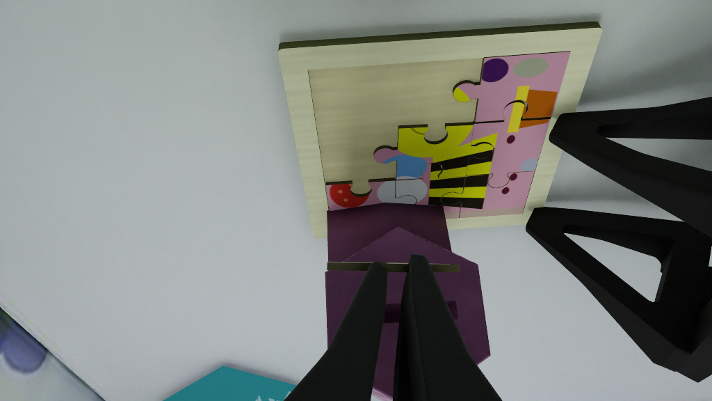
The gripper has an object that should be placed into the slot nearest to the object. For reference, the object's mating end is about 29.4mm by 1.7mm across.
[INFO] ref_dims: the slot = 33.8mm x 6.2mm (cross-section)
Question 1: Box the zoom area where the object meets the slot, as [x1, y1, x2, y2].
[280, 90, 520, 330]
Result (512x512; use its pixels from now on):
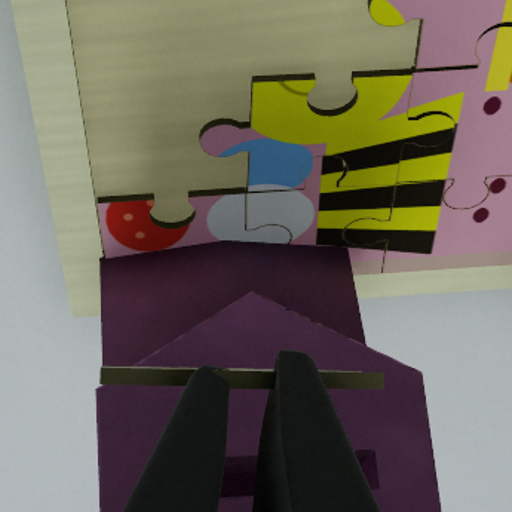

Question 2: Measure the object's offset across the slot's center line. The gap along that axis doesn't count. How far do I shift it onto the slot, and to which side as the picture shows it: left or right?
10.1 mm to the right

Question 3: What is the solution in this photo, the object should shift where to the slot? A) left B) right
B

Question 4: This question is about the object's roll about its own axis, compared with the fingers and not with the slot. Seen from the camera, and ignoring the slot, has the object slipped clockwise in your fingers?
No

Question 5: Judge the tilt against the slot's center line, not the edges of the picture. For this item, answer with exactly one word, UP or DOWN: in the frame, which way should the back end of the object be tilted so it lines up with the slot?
UP

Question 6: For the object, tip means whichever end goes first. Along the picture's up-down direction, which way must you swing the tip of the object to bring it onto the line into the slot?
Downward

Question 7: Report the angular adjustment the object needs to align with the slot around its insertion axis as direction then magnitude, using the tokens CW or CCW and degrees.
CCW 4

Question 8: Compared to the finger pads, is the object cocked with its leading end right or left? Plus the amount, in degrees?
left, 3 degrees

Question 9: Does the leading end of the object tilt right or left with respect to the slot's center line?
left

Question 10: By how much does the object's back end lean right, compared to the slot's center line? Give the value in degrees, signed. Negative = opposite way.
2

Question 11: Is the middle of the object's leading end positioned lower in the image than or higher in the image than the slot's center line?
higher

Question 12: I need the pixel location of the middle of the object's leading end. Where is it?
[210, 374]

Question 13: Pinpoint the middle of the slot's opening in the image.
[268, 474]

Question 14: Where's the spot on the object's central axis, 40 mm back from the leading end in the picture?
[239, 378]

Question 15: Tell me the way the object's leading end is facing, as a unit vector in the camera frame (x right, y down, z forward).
[-0.04, 0.10, 0.99]

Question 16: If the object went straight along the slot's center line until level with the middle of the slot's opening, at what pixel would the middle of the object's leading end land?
[202, 421]
